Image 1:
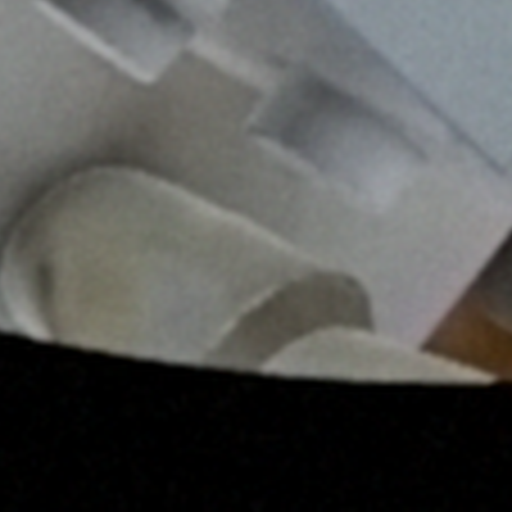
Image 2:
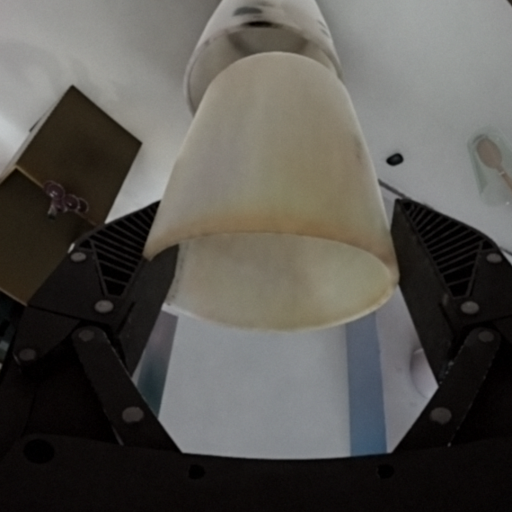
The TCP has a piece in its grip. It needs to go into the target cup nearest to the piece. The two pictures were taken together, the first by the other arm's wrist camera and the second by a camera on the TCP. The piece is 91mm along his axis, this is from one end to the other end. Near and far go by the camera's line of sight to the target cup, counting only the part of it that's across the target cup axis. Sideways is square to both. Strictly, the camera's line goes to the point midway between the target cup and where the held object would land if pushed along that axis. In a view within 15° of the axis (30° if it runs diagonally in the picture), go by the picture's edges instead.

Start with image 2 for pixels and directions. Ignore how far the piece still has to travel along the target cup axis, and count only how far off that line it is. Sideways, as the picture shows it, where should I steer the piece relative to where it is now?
Further left
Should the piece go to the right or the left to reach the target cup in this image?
The left
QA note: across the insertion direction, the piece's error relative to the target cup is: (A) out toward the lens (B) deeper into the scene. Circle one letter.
A
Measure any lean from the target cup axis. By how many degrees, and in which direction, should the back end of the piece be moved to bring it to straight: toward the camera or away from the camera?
3°, toward the camera
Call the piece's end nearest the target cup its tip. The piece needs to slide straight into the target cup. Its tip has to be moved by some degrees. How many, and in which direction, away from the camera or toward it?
3 degrees, away from the camera.
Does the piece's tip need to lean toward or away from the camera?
It needs to lean away from the camera.
